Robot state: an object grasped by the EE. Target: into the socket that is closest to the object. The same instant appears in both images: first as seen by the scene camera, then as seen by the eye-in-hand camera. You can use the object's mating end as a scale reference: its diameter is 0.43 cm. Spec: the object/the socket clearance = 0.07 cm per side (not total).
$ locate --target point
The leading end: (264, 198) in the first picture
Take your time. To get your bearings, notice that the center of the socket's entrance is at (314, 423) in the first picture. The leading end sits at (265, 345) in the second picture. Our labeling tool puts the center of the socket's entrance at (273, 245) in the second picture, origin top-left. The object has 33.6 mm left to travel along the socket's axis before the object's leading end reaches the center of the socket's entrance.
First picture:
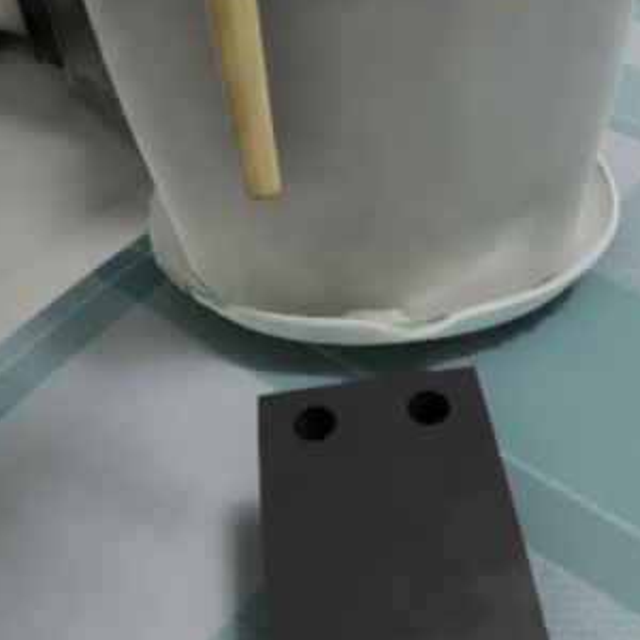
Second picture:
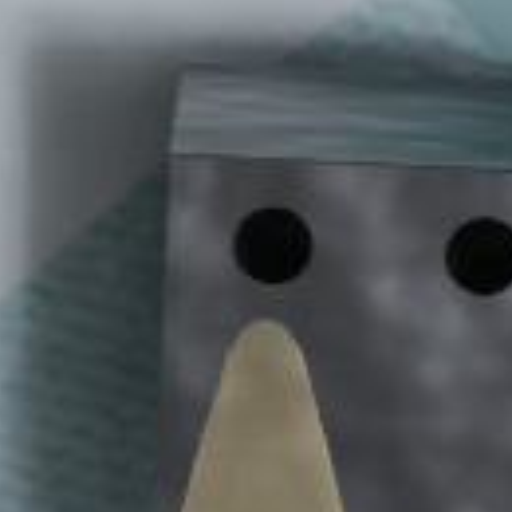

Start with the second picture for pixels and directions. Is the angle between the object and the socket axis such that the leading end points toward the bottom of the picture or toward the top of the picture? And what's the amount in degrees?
Down, 12 deg

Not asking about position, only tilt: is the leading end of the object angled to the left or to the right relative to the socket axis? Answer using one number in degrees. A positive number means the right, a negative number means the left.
0

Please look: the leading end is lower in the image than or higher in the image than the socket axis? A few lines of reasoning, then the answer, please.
Leading end at (265, 345), socket at (273, 245)
Gap along the axis ≈ 33.6 mm
Pushed straight in, it lands at (270, 224)
Its miss has a component of 21.0 px toward the top of the picture
Scale that way ≈ 13.65 px/mm
Offset = 21.0 / 13.65 = 1.5 mm
Final answer: Higher
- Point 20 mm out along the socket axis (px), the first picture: (289, 312)
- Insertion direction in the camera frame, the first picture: [0.04, 0.55, 0.83]
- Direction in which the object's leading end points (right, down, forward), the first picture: [0.07, 0.72, 0.70]
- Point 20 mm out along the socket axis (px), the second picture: (270, 315)
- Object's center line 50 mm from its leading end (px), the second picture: (264, 385)
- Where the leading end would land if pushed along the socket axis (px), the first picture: (311, 414)
